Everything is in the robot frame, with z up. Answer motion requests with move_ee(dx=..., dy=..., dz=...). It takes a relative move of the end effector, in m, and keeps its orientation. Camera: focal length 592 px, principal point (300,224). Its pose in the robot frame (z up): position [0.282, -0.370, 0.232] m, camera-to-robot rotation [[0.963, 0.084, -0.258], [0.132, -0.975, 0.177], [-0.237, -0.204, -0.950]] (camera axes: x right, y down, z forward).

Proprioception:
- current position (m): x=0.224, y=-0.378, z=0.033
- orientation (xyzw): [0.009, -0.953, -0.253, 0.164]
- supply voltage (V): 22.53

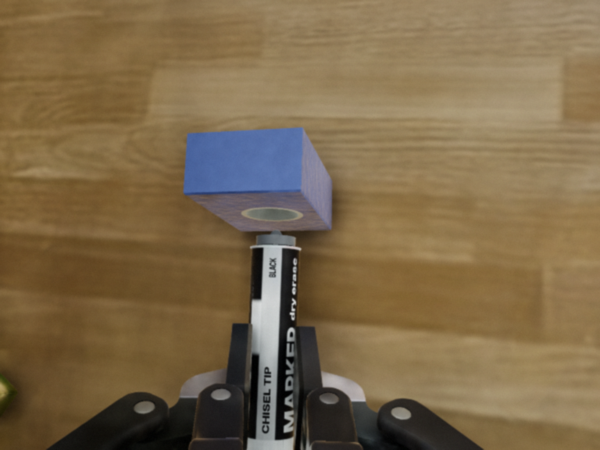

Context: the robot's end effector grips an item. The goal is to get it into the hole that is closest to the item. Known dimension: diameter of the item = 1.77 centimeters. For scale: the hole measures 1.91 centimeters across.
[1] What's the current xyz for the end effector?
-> x=0.224, y=-0.378, z=0.033
